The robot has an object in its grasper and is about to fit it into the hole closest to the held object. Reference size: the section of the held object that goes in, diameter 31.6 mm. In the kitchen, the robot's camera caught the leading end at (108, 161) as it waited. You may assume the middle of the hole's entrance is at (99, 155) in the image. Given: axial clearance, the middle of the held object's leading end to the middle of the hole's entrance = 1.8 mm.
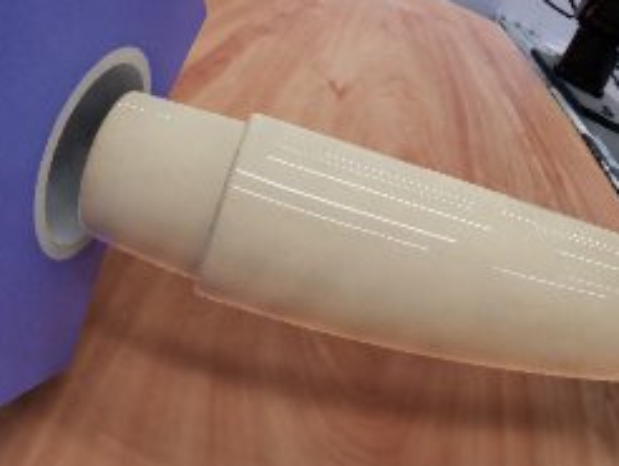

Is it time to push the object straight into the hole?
No. Swing the object's rear end 3 degrees toward the bottom of the picture and 5 degrees to the near side, pivoting on its leading end. Then push it straight in.
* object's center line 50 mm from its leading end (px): (386, 252)
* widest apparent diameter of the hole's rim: 193 px
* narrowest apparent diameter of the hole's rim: 74 px
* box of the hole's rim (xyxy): [45, 63, 144, 245]
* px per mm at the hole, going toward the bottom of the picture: 6.0
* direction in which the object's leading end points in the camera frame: [-0.93, -0.32, -0.18]
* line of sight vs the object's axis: 74 degrees
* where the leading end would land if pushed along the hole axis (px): (99, 157)
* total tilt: 6 degrees
